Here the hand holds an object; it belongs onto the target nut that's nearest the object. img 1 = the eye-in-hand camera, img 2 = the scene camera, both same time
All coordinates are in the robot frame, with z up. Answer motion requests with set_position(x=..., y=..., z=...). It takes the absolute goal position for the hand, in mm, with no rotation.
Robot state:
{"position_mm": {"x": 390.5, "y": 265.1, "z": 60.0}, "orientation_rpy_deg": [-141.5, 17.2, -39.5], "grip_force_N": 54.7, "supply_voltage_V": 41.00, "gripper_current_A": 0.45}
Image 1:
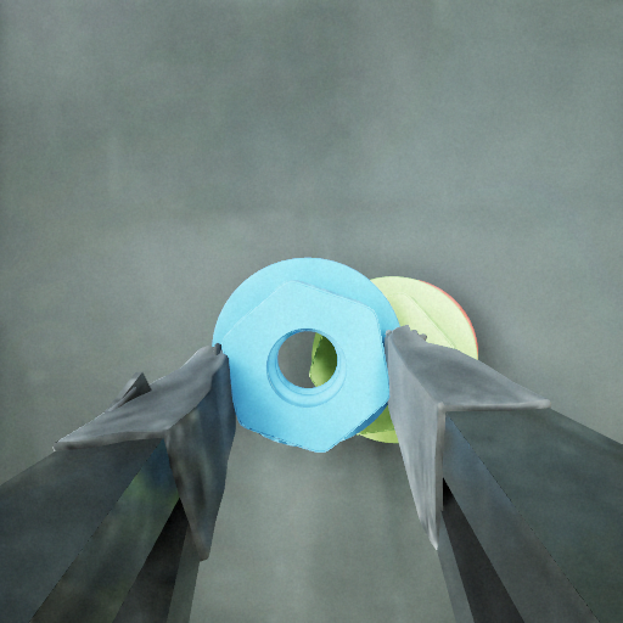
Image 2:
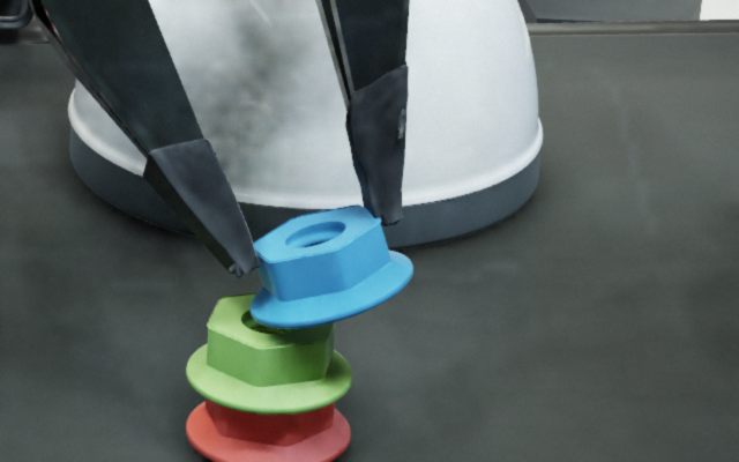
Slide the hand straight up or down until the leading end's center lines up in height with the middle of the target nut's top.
set_position(x=390.5, y=265.1, z=53.4)
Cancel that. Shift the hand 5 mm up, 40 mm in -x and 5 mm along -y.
set_position(x=350.5, y=260.1, z=65.0)
